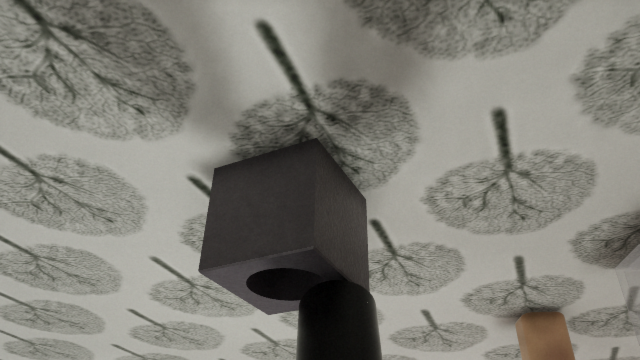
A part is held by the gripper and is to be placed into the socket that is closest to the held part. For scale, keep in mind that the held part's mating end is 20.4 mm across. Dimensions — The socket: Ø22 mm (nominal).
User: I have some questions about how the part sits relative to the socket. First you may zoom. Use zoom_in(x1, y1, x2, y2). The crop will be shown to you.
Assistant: zoom_in(170, 10, 520, 360)
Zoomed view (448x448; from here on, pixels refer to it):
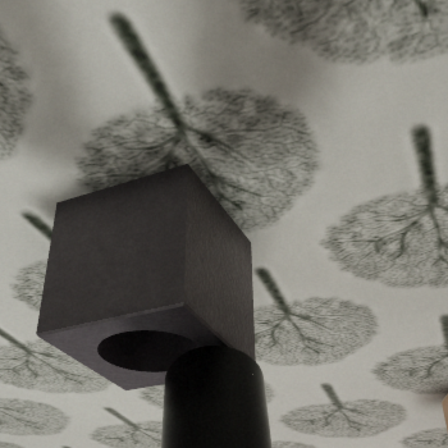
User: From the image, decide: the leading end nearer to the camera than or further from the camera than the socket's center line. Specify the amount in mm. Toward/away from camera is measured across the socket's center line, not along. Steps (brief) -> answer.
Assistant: Leading end at (214,383), socket at (150,352)
Gap along the axis ≈ 6.0 mm
Pushed straight in, it lands at (214,355)
Its miss has a component of 1.4 px further from the camera
Scale that way ≈ 1.87 px/mm
Offset = 1.4 / 1.87 = 0.7 mm
Answer: further, 0.7 mm
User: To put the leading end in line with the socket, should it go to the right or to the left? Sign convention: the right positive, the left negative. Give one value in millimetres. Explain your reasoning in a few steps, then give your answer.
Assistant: Leading end at (214,383), socket at (150,352)
Gap along the axis ≈ 6.0 mm
Pushed straight in, it lands at (214,355)
Its miss has a component of 64.2 px to the right
Scale that way ≈ 4.77 px/mm
Offset = 64.2 / 4.77 = 13.5 mm
Answer: -13.5
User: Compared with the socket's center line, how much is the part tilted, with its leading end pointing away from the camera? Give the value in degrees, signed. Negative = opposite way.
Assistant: 25
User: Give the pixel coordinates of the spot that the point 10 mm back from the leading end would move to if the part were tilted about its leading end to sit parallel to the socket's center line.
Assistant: (214,431)
